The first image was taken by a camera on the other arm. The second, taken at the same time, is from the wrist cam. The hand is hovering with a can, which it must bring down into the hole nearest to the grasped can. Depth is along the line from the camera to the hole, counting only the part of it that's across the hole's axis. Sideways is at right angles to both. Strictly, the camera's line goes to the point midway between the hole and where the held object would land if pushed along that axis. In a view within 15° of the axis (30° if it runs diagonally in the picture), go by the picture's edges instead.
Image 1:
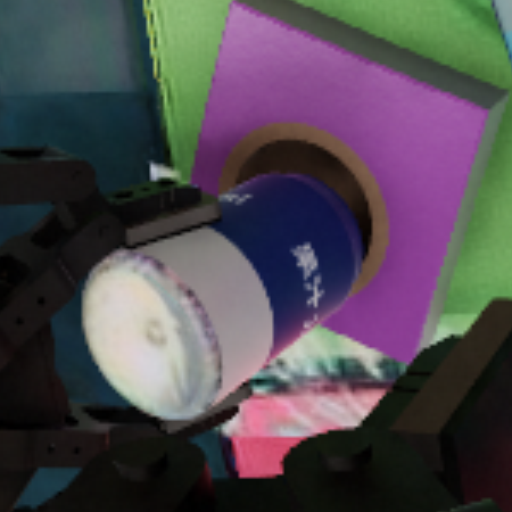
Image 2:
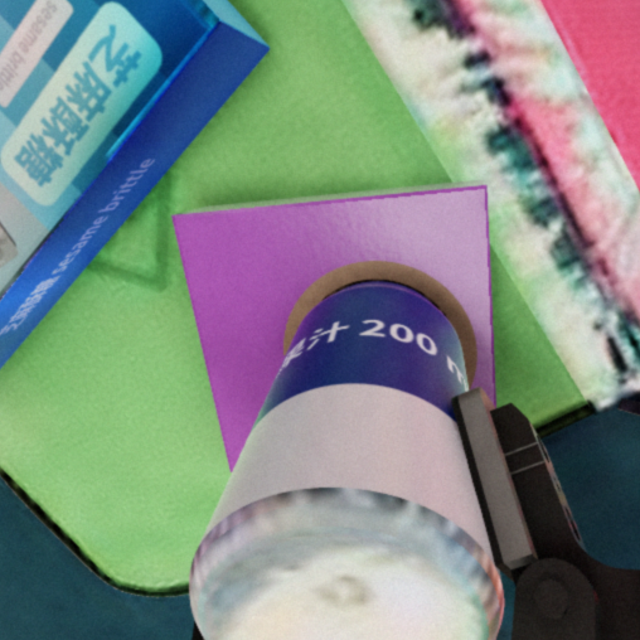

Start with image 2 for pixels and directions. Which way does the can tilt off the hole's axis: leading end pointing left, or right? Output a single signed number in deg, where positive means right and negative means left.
-5

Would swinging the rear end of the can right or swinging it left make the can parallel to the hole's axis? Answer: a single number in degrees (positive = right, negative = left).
-5

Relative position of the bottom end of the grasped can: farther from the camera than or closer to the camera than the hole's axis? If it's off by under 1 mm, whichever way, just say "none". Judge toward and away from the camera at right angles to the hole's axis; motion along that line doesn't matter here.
Closer

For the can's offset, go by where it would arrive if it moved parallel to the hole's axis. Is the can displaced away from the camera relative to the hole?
No

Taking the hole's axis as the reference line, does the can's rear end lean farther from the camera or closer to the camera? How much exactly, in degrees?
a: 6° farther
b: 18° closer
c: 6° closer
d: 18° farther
a

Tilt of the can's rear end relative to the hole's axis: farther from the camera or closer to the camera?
Farther

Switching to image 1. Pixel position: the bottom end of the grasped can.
(306, 237)

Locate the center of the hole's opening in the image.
(301, 214)

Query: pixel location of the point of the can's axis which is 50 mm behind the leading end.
(230, 285)

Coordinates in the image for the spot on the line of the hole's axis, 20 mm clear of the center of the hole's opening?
(278, 232)

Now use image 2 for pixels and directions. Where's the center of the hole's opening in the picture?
(378, 356)

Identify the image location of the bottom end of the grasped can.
(379, 347)

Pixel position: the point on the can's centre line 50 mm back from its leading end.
(366, 441)

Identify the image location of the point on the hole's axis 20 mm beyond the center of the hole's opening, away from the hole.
(371, 379)

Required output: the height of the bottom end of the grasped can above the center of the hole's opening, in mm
10.0 mm

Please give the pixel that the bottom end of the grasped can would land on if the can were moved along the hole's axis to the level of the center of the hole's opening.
(382, 336)

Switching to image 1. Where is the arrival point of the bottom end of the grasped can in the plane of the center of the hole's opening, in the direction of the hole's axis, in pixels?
(317, 227)

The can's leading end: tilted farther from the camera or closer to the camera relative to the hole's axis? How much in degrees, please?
Closer, 6°

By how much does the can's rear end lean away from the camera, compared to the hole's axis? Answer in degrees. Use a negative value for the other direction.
6
